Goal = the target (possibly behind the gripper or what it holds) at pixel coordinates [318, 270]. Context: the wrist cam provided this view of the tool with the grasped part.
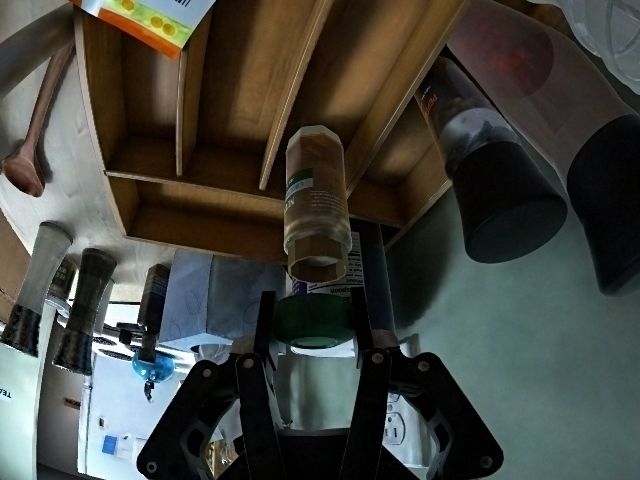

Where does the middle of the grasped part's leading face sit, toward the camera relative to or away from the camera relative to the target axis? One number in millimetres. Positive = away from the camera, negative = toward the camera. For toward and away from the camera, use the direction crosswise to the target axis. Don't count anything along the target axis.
-6.8

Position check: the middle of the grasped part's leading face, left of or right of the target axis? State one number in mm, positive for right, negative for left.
-2.7

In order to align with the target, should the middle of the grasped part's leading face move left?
no

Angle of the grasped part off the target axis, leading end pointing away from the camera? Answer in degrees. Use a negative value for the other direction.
1

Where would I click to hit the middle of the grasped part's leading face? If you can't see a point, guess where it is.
(314, 308)

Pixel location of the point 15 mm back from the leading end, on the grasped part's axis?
(314, 336)

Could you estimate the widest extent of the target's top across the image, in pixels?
61 px

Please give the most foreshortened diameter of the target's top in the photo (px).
28 px

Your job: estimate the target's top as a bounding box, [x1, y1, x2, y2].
[287, 255, 348, 283]

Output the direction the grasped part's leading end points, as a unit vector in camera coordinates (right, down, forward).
[-0.02, -0.82, 0.57]

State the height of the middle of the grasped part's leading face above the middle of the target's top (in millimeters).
25.3 mm

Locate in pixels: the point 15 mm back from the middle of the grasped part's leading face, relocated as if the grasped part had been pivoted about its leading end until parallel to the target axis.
(314, 336)

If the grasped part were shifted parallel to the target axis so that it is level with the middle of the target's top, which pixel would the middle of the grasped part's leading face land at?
(313, 265)

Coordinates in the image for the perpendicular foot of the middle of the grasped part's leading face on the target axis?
(319, 312)
